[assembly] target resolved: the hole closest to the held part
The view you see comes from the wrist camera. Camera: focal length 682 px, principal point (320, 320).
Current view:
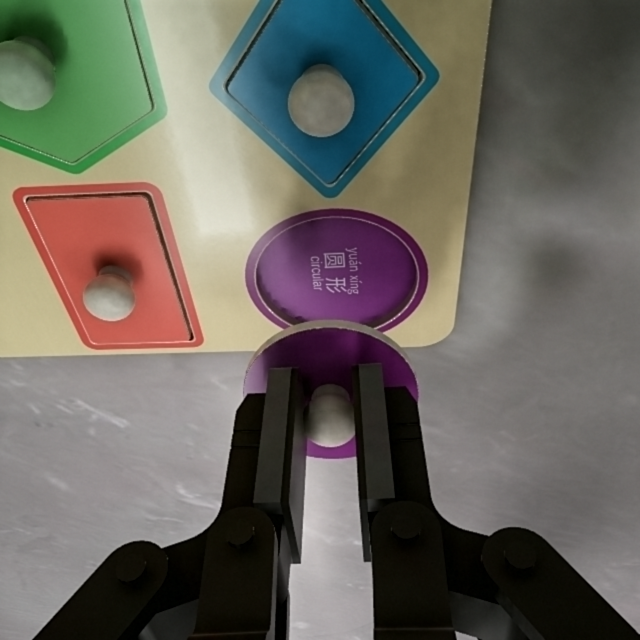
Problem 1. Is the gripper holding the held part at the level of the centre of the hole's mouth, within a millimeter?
No
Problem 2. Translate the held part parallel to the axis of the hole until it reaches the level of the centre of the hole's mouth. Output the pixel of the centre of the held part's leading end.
(332, 299)
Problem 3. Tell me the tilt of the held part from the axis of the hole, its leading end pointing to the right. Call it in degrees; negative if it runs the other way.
1
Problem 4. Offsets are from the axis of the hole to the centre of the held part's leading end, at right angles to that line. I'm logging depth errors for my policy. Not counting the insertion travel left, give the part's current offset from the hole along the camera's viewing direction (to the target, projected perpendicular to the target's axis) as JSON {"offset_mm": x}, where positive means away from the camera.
{"offset_mm": 7}
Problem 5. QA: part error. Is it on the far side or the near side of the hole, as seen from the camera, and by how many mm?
Far side, 7 mm
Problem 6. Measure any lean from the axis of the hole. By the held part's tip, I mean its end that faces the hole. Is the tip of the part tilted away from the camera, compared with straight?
Yes
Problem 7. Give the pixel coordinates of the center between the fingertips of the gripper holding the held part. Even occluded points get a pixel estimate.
(328, 415)
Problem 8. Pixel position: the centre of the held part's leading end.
(330, 389)
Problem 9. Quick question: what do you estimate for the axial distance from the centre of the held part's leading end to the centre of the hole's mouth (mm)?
31 mm
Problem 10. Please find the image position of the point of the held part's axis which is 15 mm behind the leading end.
(329, 433)
